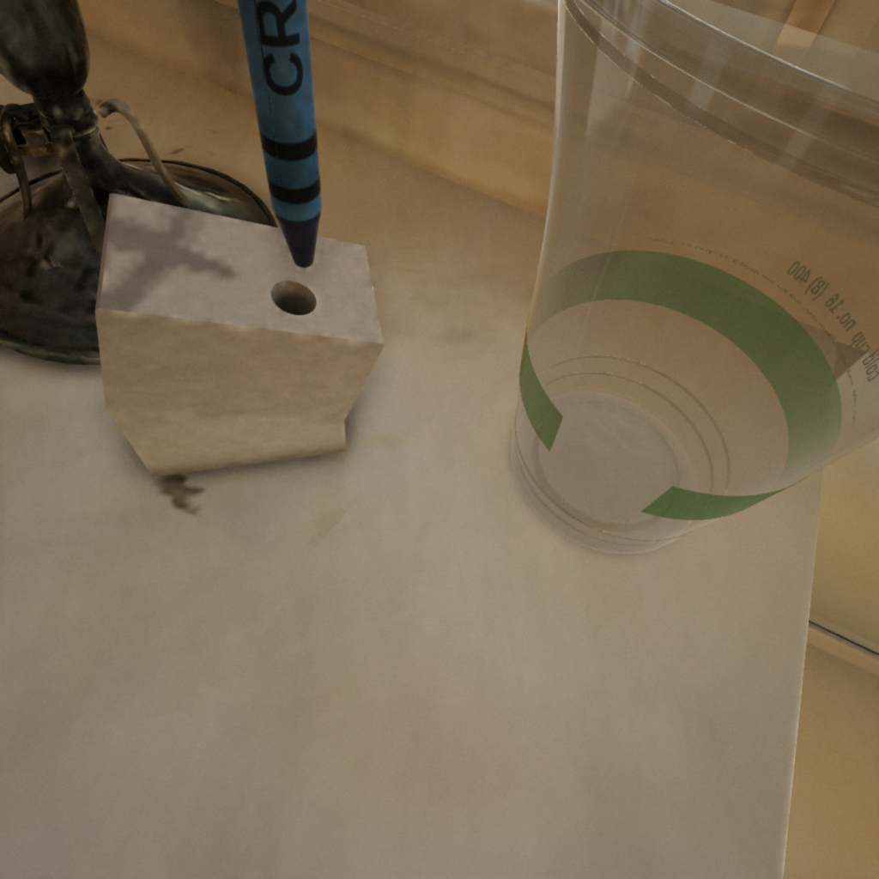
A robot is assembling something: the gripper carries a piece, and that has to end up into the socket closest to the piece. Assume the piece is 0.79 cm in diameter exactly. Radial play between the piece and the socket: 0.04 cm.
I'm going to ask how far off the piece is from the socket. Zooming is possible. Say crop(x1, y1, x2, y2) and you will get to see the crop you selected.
crop(180, 150, 440, 410)
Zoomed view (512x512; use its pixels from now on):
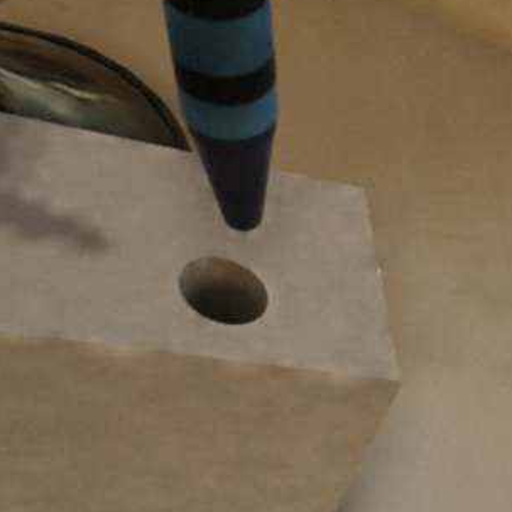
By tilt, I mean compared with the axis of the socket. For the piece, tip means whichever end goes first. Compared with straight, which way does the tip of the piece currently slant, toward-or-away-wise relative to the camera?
Away from the camera
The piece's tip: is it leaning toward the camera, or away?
away
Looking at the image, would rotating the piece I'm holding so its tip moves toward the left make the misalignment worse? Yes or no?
No
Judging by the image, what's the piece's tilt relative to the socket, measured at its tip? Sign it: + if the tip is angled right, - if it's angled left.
16°
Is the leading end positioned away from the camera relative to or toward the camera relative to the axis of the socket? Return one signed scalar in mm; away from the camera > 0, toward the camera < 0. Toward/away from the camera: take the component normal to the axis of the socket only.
-0.4
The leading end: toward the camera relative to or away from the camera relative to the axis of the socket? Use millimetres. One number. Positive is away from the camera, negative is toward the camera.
-0.4
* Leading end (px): (243, 220)
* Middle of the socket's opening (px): (223, 290)
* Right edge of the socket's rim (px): (267, 305)
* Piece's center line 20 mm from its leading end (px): (219, 21)
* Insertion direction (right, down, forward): [-0.41, 0.49, 0.77]
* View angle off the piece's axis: 45°
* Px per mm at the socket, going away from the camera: 7.2
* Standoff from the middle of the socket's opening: 9.6 mm
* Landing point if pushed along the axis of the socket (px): (222, 292)
